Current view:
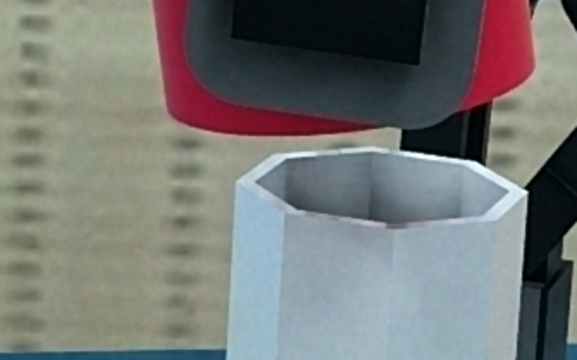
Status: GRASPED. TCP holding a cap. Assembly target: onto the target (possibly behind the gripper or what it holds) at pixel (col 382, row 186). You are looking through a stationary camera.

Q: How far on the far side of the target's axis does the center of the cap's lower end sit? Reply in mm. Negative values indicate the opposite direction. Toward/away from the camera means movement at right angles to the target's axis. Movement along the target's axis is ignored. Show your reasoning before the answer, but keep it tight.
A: Lower end at (350, 83), target at (382, 186)
Gap along the axis ≈ 12.5 mm
Pushed straight on, it lands at (341, 230)
Its miss has a component of 46.1 px towards the camera
Scale that way ≈ 3.4 px/mm
Offset = 46.1 / 3.4 = 13.6 mm
Answer: -13.6
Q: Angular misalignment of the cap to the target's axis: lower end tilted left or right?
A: right
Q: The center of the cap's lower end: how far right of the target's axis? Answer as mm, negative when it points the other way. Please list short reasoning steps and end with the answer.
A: Lower end at (350, 83), target at (382, 186)
Gap along the axis ≈ 12.5 mm
Pushed straight on, it lands at (341, 230)
Its miss has a component of 37.5 px left
Scale that way ≈ 11.97 px/mm
Offset = 37.5 / 11.97 = 3.1 mm
Answer: -3.1
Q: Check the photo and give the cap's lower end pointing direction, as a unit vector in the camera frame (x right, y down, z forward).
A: [0.11, 0.96, 0.25]
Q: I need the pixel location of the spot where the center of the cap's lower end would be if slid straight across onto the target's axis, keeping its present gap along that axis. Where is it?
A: (391, 44)
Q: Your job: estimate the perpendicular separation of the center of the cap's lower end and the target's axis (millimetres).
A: 13.9 mm
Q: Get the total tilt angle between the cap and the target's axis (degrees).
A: 10°
